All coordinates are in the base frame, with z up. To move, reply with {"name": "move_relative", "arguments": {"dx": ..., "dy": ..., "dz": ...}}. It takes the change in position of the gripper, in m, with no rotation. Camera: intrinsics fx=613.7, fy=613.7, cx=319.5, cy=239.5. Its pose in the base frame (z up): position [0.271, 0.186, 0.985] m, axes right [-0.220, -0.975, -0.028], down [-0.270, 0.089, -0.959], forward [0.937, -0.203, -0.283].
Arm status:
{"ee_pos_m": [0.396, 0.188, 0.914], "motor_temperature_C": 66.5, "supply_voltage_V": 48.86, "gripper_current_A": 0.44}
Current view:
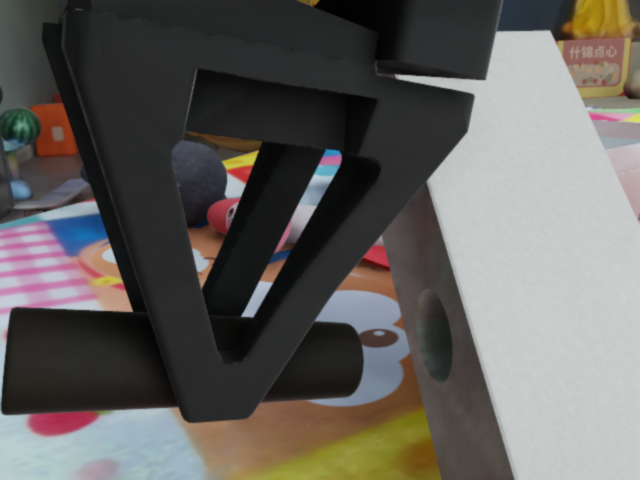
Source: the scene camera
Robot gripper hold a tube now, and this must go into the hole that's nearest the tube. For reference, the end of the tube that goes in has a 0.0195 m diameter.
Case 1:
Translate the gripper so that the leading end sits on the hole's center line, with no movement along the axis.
{"name": "move_relative", "arguments": {"dx": 0.003, "dy": 0.000, "dz": 0.002}}

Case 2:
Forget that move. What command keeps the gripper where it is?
{"name": "move_relative", "arguments": {"dx": 0.000, "dy": 0.000, "dz": 0.000}}

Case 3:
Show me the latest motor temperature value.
66.5 C
